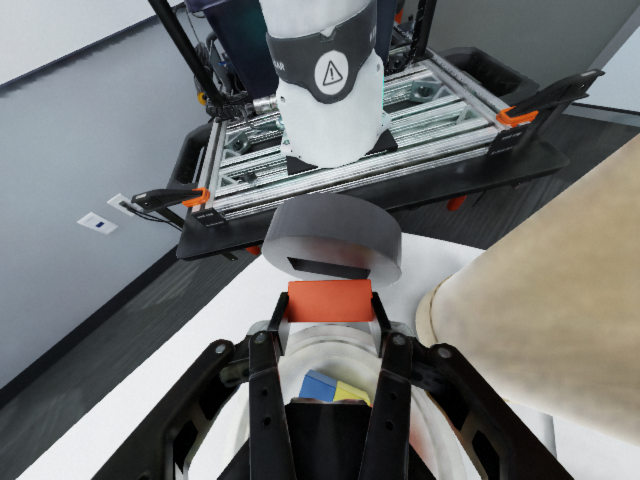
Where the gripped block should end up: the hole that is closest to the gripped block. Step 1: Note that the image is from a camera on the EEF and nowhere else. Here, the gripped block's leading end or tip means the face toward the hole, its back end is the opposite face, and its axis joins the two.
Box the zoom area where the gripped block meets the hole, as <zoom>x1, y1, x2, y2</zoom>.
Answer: <zoom>270, 230, 420, 380</zoom>
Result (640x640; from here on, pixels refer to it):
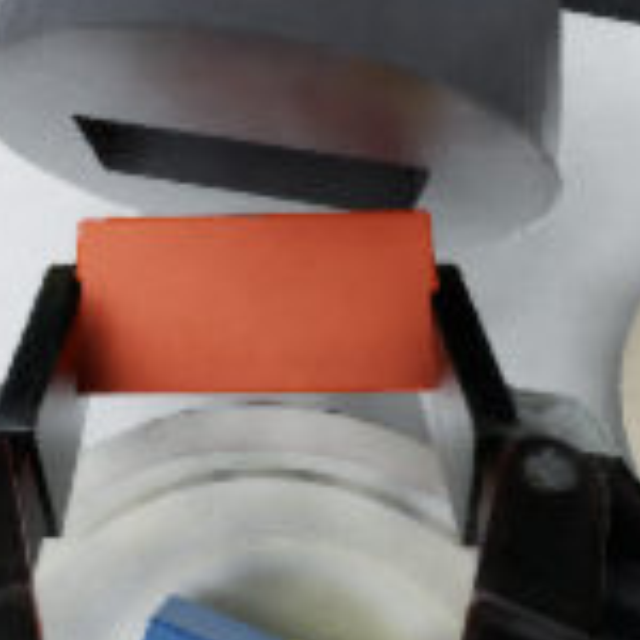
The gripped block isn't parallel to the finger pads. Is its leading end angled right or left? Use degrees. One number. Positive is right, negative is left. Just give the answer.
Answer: -1
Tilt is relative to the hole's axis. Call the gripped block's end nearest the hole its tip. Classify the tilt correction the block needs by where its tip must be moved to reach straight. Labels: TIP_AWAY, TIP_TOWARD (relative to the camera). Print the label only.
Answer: TIP_AWAY
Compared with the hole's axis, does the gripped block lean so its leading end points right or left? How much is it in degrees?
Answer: left, 12°
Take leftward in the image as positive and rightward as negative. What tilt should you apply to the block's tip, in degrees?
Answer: -12°
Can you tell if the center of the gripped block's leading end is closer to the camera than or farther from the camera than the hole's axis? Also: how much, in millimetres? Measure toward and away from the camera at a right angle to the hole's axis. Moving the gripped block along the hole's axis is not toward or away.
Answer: Hard to tell from this view: probably between 2.0 mm closer and 9.0 mm farther. I'd look again from closer, or from another side.
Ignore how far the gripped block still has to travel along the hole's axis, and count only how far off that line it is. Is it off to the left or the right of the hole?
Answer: right
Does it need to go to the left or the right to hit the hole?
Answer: left
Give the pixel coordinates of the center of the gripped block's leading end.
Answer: (253, 222)
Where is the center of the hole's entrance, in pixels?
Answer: (248, 170)
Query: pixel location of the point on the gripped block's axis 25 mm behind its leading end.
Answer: (258, 370)
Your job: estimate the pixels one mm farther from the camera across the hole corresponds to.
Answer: 1.7
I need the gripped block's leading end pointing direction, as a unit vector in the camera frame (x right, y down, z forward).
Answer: [-0.02, -0.94, 0.33]
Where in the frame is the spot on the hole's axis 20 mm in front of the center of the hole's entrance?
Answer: (229, 278)
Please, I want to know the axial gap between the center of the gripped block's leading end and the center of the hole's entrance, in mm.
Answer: 9.1 mm
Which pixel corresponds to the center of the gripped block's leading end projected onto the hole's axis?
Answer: (240, 217)
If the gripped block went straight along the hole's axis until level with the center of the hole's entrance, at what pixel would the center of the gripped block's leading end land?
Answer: (261, 175)
